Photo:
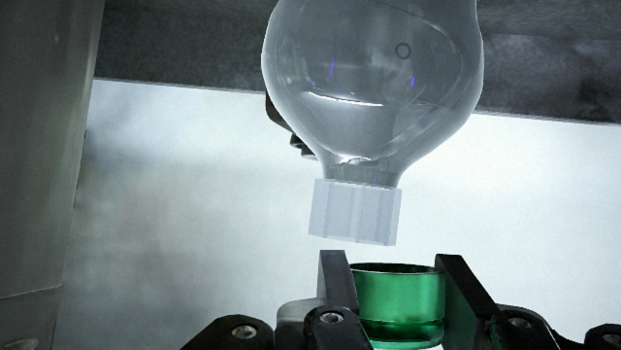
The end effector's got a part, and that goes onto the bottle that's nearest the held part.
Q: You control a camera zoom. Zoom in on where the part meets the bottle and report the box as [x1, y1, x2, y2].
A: [260, 100, 510, 350]
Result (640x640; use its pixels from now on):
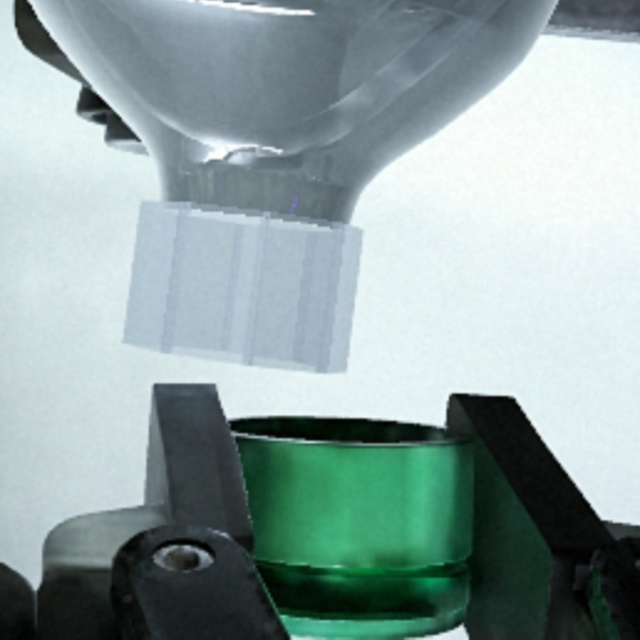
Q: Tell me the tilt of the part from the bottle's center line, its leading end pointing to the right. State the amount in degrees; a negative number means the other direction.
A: -6
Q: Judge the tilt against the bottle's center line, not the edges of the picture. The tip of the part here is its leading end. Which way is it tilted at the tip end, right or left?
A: left
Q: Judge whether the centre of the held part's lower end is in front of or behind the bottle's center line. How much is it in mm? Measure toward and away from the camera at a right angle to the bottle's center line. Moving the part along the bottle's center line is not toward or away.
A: Hard to tell from this view: probably between 15.0 mm in front and 5.0 mm behind. A closer look or another angle would help.
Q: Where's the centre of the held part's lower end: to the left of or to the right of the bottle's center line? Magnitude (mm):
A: Right, 12.2 mm
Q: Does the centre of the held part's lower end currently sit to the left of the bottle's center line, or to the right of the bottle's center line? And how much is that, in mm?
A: Right, 12.2 mm
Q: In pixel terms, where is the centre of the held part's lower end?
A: (336, 428)
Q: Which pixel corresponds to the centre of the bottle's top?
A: (234, 358)
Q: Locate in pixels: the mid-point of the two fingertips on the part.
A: (324, 469)
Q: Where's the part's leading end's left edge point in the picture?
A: (199, 423)
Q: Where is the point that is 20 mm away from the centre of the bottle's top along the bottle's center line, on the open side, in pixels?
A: (211, 538)
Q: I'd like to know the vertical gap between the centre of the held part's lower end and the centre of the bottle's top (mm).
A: 6.2 mm
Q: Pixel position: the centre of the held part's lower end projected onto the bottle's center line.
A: (227, 413)
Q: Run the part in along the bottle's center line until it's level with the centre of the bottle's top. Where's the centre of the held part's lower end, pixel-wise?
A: (343, 372)
